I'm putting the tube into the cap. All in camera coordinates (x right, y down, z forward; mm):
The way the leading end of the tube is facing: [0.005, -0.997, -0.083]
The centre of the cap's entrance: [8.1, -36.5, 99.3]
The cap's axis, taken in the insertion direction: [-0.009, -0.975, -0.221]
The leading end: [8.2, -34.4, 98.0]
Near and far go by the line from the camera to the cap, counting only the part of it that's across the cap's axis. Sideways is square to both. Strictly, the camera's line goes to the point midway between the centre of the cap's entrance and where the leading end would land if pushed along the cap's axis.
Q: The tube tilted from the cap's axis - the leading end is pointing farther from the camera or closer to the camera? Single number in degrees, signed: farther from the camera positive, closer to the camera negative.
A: 8
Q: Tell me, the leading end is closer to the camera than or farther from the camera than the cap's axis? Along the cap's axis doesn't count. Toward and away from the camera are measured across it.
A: Closer
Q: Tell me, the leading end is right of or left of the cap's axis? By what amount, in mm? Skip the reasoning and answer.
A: Right, 0.3 mm
